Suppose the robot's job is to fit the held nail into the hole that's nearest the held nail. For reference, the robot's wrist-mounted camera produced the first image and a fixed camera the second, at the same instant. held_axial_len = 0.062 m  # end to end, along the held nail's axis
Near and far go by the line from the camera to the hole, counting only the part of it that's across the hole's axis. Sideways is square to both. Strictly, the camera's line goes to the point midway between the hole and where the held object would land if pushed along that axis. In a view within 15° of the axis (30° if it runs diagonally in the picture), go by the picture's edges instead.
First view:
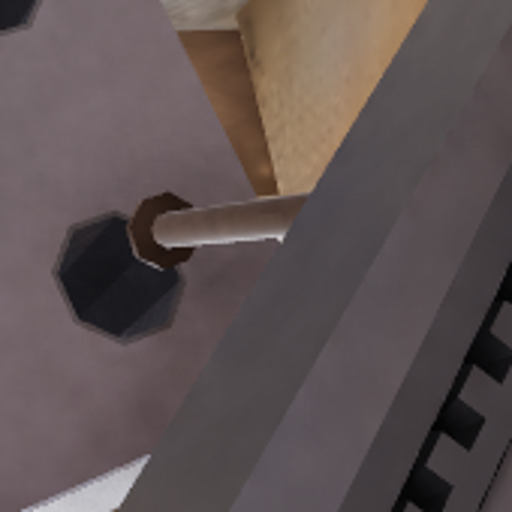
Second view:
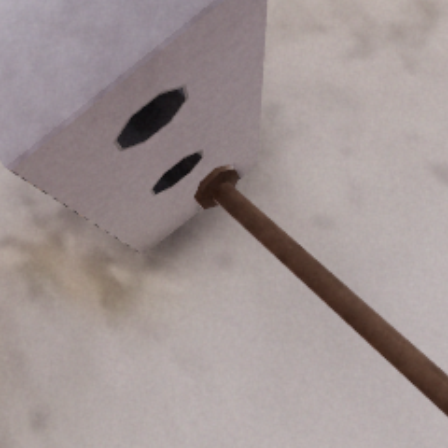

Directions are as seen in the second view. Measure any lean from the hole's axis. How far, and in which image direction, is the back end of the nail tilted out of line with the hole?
6.5° to the right
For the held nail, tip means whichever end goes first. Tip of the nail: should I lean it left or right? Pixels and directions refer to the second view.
Right.
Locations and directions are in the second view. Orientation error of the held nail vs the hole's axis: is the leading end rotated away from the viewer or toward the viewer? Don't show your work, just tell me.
Away
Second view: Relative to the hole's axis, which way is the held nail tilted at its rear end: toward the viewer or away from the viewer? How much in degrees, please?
17.1° toward
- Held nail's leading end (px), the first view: (161,230)
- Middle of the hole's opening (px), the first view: (120,276)
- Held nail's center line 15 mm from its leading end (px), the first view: (238,221)
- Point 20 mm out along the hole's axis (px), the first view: (202,193)
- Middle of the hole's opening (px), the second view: (151,119)
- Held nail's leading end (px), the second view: (214,185)
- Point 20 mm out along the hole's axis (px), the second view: (252,237)
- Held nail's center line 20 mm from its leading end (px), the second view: (341,299)
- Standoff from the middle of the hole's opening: 12.1 mm
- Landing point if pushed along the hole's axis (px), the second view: (155,116)
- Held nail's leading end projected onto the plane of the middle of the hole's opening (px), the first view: (114,278)
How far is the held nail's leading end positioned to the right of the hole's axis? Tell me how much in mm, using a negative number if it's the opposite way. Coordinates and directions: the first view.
-0.5
